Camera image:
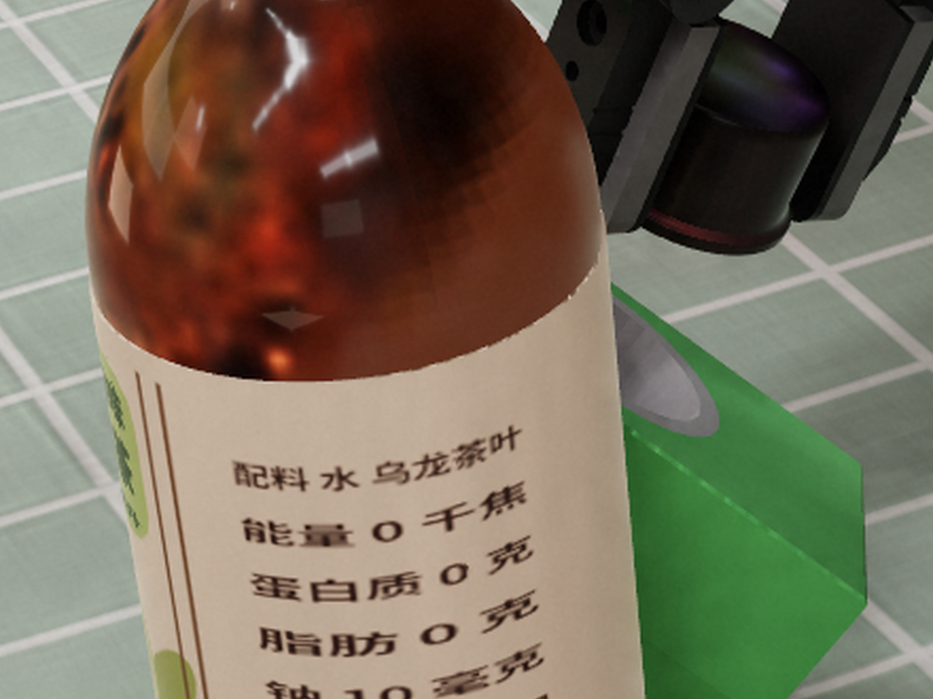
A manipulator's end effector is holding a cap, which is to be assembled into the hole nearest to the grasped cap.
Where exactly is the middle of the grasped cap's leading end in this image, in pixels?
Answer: (679, 185)

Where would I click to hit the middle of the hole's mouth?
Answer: (603, 338)

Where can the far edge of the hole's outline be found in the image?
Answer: (624, 311)

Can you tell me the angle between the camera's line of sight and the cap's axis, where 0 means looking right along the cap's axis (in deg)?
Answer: 62

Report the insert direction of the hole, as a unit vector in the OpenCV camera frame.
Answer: [-0.58, 0.74, 0.33]

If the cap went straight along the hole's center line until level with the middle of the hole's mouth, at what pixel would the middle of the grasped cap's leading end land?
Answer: (579, 310)

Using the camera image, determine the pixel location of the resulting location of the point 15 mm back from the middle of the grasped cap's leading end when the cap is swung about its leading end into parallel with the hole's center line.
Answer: (743, 106)

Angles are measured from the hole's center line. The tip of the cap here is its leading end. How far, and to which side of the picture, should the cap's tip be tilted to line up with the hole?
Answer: 11° to the left

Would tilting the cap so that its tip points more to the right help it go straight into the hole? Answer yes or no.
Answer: no

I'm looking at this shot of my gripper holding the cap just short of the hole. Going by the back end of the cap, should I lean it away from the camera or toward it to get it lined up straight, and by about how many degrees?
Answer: Away from the camera, 14°
